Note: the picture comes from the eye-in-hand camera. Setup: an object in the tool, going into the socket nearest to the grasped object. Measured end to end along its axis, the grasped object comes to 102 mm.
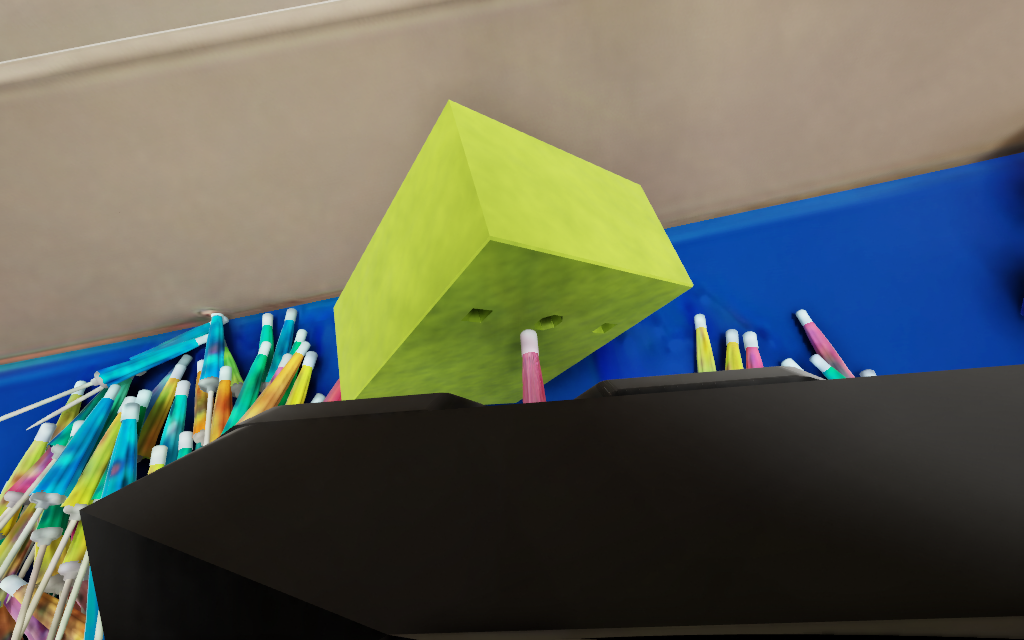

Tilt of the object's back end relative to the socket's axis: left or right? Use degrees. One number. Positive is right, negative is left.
-10

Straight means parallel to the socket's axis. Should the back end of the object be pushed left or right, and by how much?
Right, 10°

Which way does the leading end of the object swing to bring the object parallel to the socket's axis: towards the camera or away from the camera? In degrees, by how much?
towards, 7°

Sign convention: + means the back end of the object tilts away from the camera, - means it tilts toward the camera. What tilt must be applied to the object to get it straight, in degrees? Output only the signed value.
+7

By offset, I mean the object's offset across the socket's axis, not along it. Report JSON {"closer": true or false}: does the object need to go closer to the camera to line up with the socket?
{"closer": false}
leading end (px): (528, 331)
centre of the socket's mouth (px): (548, 322)
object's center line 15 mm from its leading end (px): (532, 377)
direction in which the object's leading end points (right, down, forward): [-0.06, -0.85, 0.52]
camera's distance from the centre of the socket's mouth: 13.6 cm
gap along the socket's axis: 2.7 mm
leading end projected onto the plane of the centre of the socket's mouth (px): (525, 323)
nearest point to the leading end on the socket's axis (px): (551, 330)
